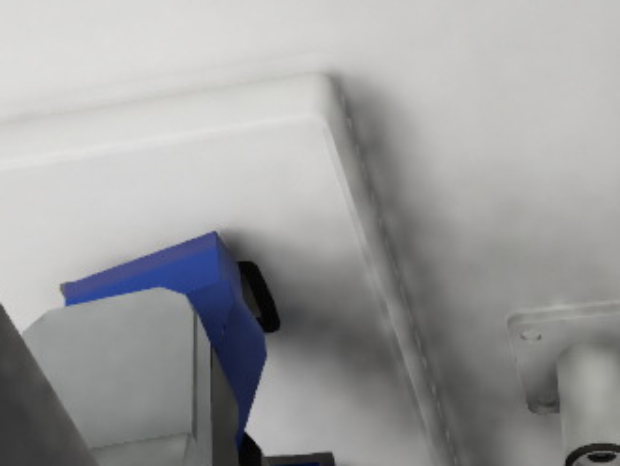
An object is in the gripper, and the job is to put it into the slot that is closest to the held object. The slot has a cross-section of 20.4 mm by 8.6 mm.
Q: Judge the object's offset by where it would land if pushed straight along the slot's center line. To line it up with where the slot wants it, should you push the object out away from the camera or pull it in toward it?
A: Push out
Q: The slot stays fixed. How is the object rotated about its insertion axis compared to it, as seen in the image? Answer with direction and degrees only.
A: counterclockwise 7 degrees
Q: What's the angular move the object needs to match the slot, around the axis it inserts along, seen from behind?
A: 7 degrees clockwise
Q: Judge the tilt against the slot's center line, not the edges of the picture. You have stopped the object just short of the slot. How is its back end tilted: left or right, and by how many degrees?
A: Right, 11°
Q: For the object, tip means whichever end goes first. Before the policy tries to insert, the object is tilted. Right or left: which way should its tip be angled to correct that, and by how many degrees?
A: Right, 11 degrees
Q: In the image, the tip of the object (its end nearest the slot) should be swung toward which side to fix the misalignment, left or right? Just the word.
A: right
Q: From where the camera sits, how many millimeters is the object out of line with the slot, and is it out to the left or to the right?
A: 2.9 mm, to the left
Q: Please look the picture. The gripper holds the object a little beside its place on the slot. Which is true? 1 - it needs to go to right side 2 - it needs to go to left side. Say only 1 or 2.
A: 1
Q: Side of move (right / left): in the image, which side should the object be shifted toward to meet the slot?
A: Right
